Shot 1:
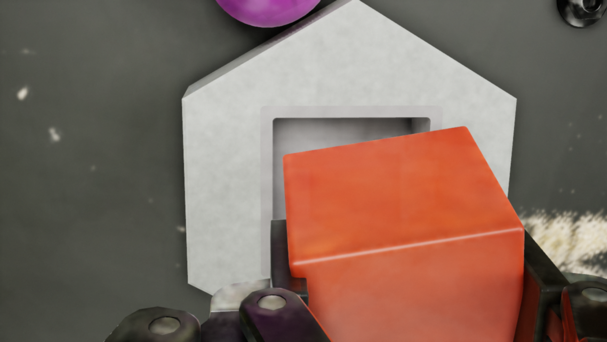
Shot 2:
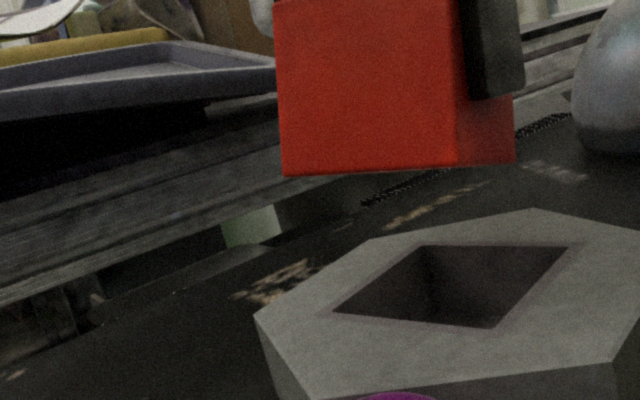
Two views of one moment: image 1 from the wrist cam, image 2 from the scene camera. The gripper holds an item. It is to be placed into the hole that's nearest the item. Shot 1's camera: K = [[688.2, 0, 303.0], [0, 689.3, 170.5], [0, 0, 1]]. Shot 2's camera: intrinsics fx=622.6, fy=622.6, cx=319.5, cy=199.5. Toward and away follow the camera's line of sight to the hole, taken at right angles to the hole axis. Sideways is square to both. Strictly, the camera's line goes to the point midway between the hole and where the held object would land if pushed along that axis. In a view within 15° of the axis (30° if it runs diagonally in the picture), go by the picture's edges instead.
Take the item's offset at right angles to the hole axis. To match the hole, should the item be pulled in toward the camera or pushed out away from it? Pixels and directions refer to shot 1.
Pushed out
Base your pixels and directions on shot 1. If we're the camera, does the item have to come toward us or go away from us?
away from us
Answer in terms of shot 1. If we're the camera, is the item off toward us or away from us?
toward us
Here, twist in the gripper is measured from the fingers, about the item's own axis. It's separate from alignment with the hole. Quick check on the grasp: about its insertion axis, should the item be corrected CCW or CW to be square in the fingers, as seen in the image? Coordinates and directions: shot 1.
CW
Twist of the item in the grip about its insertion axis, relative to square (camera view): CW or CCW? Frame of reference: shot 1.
CCW
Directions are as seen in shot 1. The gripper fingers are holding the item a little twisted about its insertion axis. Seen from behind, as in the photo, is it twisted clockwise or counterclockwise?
Counterclockwise
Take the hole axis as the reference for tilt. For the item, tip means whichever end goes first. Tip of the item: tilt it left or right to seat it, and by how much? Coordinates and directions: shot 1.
Left by 9°
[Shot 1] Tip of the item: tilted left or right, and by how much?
Right by 9°
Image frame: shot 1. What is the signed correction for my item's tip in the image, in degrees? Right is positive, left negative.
-9°
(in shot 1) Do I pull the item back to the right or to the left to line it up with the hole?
left
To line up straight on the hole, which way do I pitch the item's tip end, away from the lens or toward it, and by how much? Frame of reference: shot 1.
Away from the lens, 13°
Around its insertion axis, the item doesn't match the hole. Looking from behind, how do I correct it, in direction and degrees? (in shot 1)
Clockwise by 10°
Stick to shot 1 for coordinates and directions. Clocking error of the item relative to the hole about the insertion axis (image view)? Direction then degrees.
CCW 10 deg
